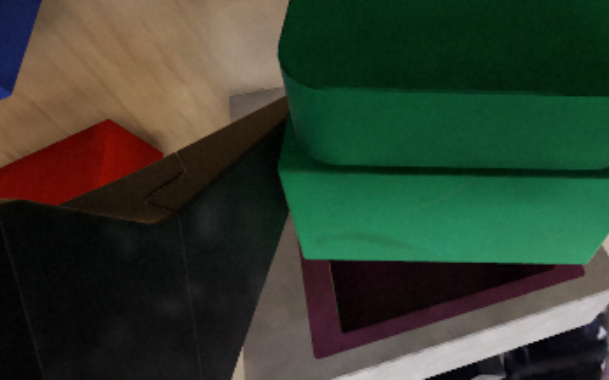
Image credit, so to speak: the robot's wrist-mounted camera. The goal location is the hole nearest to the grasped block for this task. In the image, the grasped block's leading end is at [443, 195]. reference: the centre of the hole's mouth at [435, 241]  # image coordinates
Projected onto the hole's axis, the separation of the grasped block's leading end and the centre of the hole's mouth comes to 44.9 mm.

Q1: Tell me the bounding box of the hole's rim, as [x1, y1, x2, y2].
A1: [320, 168, 556, 334]
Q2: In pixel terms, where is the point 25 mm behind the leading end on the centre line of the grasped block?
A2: [452, 137]
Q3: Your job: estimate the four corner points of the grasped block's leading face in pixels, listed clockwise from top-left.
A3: [320, 136], [560, 141], [589, 264], [302, 259]
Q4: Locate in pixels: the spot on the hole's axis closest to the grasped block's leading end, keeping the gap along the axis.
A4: [447, 169]
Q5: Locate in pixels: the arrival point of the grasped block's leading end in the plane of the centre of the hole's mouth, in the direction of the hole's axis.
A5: [431, 264]
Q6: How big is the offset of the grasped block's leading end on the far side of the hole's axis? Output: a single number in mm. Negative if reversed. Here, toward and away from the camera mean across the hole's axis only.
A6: -7.1
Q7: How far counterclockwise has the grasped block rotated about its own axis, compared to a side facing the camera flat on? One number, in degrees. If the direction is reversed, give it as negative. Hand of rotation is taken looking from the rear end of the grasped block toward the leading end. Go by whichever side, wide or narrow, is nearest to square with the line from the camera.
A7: +11
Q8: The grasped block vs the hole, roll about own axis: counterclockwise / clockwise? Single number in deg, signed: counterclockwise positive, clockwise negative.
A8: -16
